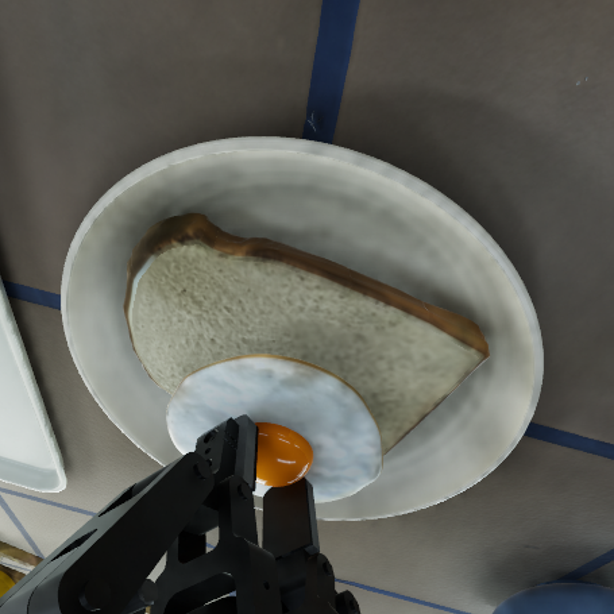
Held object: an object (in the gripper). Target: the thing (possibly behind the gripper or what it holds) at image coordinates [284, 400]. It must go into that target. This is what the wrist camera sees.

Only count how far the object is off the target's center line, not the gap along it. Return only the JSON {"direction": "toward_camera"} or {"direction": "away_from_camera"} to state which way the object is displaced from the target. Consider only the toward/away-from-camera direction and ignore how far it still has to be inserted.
{"direction": "away_from_camera"}
